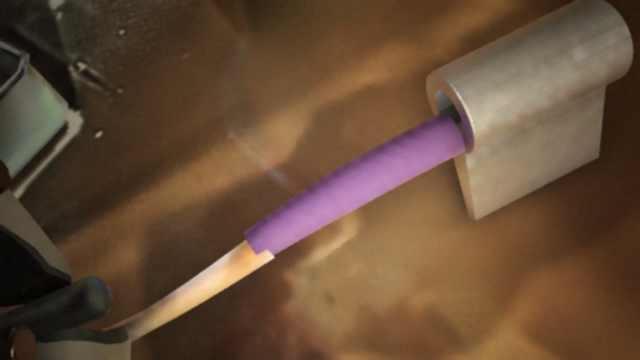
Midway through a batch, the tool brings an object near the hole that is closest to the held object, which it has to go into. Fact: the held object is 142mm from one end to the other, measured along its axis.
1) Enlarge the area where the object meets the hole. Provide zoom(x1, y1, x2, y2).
zoom(290, 10, 530, 250)
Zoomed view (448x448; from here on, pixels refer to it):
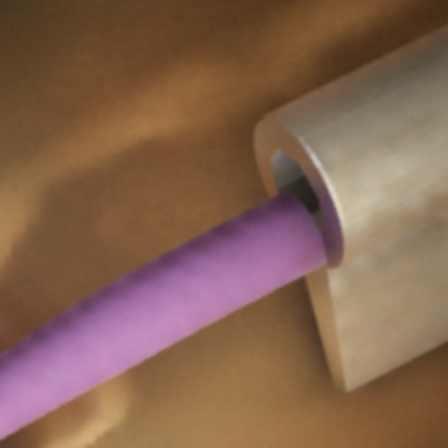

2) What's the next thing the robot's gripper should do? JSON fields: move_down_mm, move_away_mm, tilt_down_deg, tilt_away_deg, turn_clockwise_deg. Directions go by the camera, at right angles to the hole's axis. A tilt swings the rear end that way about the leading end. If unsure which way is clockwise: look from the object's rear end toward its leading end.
{"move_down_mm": -5.0, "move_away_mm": -2.2, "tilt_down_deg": -1, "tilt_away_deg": 0, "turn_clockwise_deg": 0}
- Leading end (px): (303, 229)
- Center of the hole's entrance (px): (296, 194)
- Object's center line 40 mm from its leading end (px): (64, 352)
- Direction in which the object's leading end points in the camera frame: [0.89, -0.46, 0.03]

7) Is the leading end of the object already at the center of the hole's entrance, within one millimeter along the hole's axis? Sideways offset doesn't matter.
Yes
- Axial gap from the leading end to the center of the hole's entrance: 0.7 mm
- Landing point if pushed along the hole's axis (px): (307, 227)
